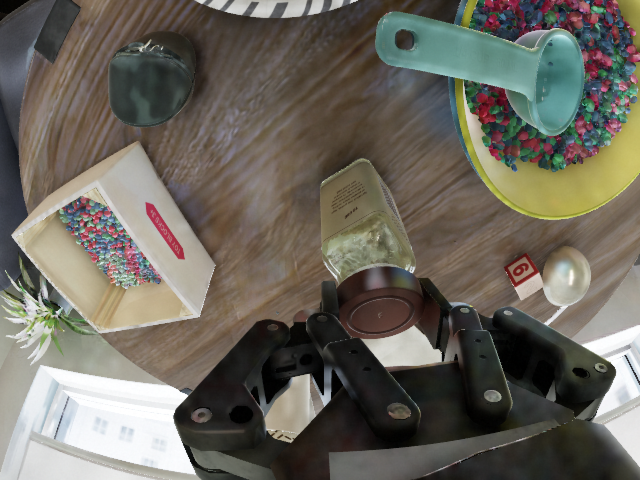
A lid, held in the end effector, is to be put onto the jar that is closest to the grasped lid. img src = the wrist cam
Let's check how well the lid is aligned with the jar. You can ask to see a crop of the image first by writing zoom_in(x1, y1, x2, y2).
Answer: zoom_in(290, 230, 430, 370)
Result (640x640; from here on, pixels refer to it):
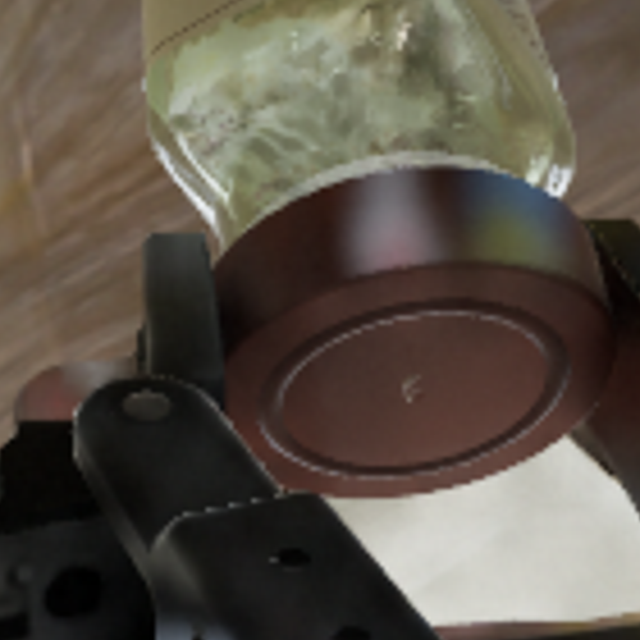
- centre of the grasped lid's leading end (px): [398, 302]
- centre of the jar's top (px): [395, 278]
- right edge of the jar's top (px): [563, 244]
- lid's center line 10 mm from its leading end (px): [411, 377]
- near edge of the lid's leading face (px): [373, 170]
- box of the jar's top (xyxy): [224, 152, 561, 385]
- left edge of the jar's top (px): [226, 309]
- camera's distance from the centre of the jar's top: 16.8 cm
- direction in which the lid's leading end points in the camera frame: [-0.03, -0.68, 0.73]
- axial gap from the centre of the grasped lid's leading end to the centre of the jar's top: 3.8 mm
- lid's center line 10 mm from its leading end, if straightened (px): [411, 372]
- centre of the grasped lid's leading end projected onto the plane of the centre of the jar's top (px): [393, 277]
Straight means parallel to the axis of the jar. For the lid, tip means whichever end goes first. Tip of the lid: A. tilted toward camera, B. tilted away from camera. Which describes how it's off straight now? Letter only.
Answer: A
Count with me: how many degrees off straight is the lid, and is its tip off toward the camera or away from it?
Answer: 4.7 degrees, toward the camera.
